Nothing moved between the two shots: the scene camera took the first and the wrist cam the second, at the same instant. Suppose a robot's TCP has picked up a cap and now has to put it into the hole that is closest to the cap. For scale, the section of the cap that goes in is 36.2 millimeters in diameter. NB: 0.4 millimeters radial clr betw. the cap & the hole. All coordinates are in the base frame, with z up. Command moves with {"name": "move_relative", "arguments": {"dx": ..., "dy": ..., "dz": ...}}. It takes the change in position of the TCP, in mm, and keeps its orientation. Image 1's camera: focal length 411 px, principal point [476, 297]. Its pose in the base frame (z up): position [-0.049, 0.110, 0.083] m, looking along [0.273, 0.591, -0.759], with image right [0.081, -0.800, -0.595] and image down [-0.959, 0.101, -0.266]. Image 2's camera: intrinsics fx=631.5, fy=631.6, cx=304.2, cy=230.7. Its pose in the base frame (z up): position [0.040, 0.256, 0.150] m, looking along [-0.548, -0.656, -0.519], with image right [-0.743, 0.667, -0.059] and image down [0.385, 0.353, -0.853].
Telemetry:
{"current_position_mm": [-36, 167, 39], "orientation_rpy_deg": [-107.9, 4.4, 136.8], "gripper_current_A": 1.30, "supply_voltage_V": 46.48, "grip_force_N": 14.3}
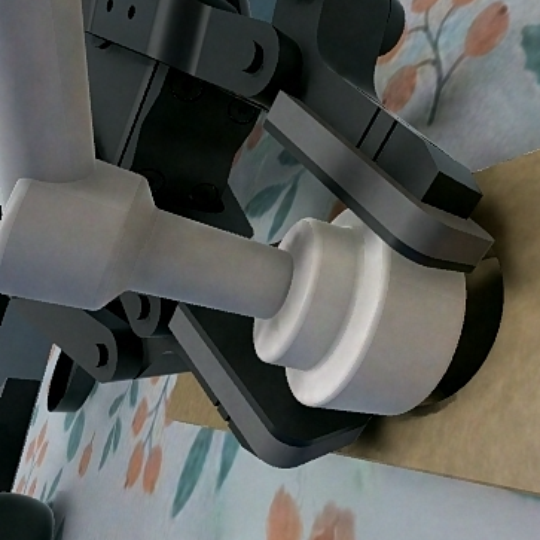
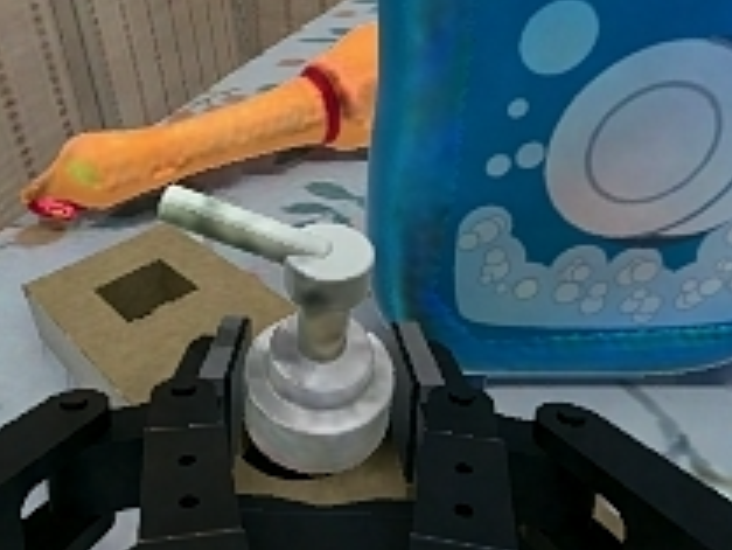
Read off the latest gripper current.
1.30 A

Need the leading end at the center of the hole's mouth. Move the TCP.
{"name": "move_relative", "arguments": {"dx": 3, "dy": -2, "dz": -3}}

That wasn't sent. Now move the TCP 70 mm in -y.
{"name": "move_relative", "arguments": {"dx": 0, "dy": -70, "dz": 0}}
